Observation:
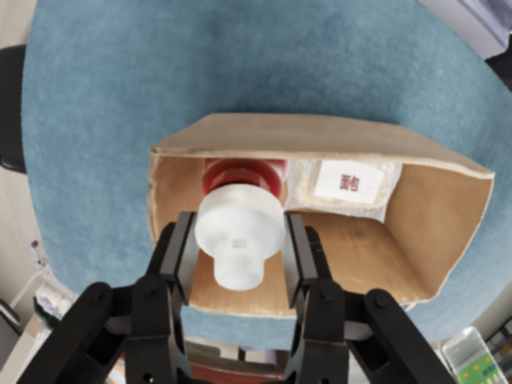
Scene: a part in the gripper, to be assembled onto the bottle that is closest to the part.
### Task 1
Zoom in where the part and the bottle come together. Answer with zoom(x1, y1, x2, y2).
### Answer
zoom(150, 150, 330, 330)
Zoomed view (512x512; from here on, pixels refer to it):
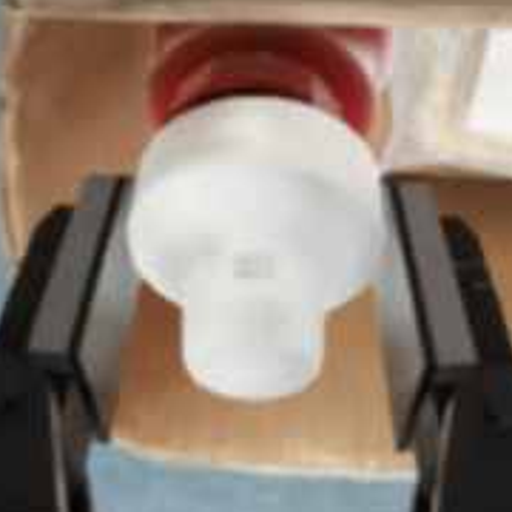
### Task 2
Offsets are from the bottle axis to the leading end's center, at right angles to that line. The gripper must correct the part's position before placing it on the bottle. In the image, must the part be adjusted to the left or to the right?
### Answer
To the left
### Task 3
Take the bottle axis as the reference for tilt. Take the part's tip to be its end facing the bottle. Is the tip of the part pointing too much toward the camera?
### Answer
Yes
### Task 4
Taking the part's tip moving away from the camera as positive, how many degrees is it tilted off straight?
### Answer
-13°
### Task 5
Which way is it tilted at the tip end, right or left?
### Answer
left
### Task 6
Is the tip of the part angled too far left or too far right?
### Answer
Too far left
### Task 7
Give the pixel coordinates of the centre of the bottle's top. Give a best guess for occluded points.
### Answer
(249, 168)
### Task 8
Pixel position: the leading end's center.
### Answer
(258, 188)
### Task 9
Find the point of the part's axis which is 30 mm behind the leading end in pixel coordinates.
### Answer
(253, 339)
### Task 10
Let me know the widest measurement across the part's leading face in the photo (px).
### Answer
238 px
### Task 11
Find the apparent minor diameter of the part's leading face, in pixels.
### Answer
166 px
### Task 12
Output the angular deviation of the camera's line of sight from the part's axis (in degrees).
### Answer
47°
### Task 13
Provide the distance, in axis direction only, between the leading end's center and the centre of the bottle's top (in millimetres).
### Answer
6 mm
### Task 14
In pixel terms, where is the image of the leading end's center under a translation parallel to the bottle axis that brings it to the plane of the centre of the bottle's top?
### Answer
(261, 169)
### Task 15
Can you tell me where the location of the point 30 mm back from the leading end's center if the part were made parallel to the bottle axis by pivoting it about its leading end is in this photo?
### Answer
(242, 306)
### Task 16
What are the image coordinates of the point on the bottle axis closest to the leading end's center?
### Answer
(246, 187)
